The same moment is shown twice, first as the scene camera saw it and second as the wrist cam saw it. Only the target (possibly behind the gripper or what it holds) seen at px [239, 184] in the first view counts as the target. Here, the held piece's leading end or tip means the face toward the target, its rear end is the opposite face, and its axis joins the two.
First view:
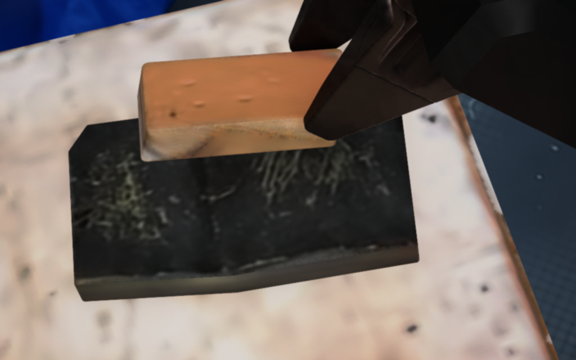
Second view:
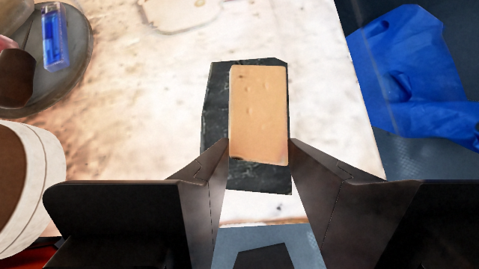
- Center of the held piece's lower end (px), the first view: [240, 120]
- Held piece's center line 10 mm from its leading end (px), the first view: [239, 94]
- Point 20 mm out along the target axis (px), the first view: [230, 142]
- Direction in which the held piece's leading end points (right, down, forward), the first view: [0.02, 0.77, 0.64]
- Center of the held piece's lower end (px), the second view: [254, 114]
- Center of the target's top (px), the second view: [244, 119]
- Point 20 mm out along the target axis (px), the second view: [241, 109]
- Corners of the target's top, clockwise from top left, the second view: [206, 59], [287, 56], [293, 194], [194, 190]
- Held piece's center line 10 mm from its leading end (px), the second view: [256, 109]
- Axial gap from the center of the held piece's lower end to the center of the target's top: 20 mm
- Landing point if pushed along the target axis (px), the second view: [255, 123]
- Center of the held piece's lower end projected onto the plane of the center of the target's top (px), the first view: [248, 161]
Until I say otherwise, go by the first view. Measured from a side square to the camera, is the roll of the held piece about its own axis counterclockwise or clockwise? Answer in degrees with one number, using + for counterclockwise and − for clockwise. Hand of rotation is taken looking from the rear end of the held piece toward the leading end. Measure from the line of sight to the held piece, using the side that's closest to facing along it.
3
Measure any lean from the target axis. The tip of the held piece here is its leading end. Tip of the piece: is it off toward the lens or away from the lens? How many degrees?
Toward the lens, 10°
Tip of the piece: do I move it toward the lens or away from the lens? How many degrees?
Away from the lens, 10°
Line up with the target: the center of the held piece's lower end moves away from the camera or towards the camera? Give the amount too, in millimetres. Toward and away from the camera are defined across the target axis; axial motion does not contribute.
Towards, 9 mm
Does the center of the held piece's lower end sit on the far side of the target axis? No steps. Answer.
Yes
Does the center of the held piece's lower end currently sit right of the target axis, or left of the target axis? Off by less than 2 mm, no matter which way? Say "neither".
Right
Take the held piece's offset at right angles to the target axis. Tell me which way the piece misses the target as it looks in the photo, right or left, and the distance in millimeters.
Right, 4 millimeters
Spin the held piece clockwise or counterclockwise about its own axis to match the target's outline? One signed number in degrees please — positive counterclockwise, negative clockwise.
-1
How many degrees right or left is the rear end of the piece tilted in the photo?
6° right.
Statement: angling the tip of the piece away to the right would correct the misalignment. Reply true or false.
true
